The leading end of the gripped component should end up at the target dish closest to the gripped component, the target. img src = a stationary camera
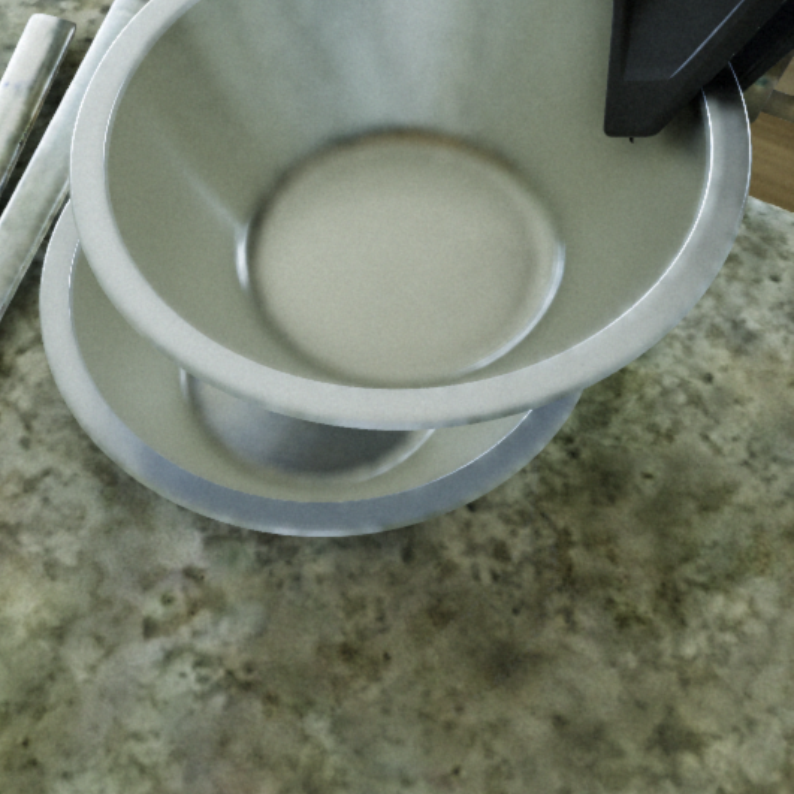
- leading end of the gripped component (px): (397, 256)
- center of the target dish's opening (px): (316, 273)
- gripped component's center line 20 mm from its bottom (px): (397, 207)
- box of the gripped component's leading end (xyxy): [246, 139, 555, 390]
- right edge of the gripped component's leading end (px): (555, 259)
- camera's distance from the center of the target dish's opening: 30.4 cm
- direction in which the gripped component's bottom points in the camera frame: [0.13, 0.51, 0.85]
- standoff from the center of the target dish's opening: 8.6 mm
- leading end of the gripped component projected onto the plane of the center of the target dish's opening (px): (395, 277)
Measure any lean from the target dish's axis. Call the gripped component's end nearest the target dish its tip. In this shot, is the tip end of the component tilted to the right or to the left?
It's tilted to the right.
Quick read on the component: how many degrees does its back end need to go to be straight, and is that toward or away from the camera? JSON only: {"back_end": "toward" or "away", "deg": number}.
{"back_end": "away", "deg": 2}
